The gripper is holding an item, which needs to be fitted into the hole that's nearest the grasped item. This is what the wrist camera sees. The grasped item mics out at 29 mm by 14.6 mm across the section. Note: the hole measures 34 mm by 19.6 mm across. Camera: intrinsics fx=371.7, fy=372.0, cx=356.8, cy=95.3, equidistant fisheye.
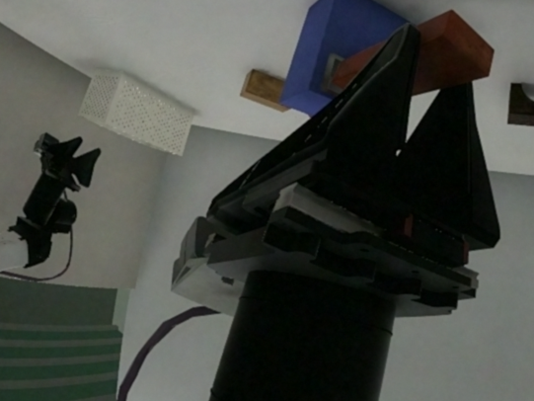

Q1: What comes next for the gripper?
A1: Turn the item 10° anticlockwise, as seen from its rear end. Move the item 0.38 cm further from the camera. Then guide it straight in.
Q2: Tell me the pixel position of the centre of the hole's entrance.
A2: [355, 83]
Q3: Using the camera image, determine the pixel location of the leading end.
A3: [354, 84]
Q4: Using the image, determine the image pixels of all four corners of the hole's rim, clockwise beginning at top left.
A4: [335, 57], [380, 79], [374, 108], [326, 88]
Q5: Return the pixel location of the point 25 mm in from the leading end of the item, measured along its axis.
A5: [380, 75]
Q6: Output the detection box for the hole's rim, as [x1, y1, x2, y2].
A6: [326, 57, 380, 108]
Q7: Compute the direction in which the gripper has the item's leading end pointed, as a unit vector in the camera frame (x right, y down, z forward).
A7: [-0.54, 0.17, 0.83]
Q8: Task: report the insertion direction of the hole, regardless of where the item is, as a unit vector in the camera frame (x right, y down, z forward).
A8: [-0.53, 0.18, 0.83]
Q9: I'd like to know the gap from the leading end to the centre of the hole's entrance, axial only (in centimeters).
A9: 0.49
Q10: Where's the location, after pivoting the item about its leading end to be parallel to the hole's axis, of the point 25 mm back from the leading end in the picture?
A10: [379, 75]
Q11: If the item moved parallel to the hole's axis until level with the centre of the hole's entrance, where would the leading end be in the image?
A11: [350, 86]
